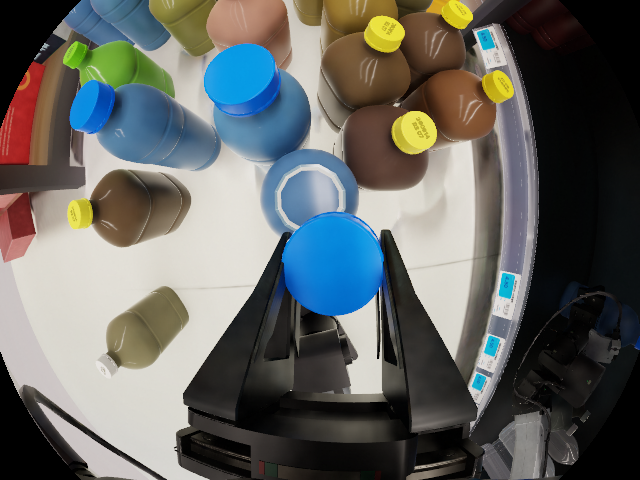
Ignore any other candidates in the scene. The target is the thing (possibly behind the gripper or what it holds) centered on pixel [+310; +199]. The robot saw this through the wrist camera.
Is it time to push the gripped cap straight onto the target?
No. Swing the gripped cap's rear end 10.6° to the right and 2.2° toward the bottom of the picture, pivoting on its leading end. Move the gripped cap 1.1 cm to the left and 2.7 cm toward the top of the picture. Then slide it straight on.
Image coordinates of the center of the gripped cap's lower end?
x=335, y=258
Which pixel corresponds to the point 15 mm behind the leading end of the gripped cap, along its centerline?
x=332, y=266
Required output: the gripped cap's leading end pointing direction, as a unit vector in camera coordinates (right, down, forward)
[0.14, -0.15, 0.98]
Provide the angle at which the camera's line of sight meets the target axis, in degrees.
1.1°
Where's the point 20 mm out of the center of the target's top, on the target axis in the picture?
x=310, y=200
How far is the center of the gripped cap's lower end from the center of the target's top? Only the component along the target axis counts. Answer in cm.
Can't tell exactly from nearly end-on: probably 1 to 2.3 cm. A side view would help.
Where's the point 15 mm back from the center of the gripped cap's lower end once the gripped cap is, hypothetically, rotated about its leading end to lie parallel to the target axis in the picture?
x=339, y=268
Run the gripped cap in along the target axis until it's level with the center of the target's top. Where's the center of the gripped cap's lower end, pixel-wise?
x=332, y=251
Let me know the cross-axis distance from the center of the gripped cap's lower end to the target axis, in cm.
2.9 cm
